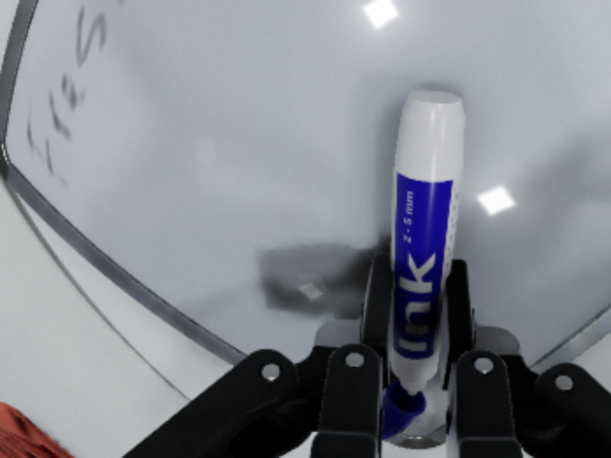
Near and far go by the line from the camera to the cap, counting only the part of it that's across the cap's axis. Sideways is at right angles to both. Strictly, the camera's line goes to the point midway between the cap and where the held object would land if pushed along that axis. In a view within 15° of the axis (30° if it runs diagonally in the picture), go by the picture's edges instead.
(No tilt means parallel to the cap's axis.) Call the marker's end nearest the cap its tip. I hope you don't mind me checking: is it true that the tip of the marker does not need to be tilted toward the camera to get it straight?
No
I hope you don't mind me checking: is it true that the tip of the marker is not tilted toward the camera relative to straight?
Yes
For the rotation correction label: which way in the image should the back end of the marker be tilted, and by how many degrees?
Right, 20°
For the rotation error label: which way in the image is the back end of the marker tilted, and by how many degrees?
Left, 20°
